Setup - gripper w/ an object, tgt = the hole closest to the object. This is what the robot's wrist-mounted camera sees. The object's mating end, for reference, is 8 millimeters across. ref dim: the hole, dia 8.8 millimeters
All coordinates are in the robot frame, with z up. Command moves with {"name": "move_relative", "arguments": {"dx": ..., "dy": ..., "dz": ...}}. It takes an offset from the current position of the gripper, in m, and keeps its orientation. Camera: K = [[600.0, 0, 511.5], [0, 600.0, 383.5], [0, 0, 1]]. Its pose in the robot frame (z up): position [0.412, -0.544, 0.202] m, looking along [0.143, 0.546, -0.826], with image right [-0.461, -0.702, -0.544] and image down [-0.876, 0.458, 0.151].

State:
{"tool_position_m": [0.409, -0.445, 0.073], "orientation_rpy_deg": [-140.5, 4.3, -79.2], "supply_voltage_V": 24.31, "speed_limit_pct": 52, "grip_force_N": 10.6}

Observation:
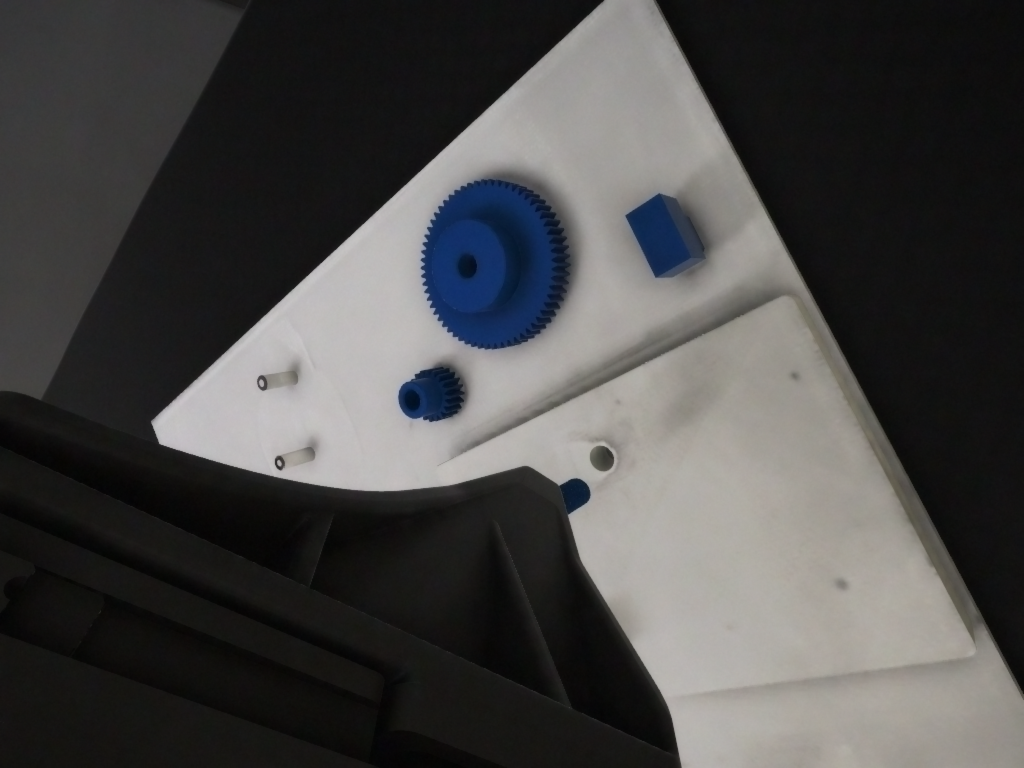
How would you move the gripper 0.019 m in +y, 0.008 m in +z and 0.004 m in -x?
{"name": "move_relative", "arguments": {"dx": -0.004, "dy": 0.019, "dz": 0.008}}
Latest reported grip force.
10.6 N
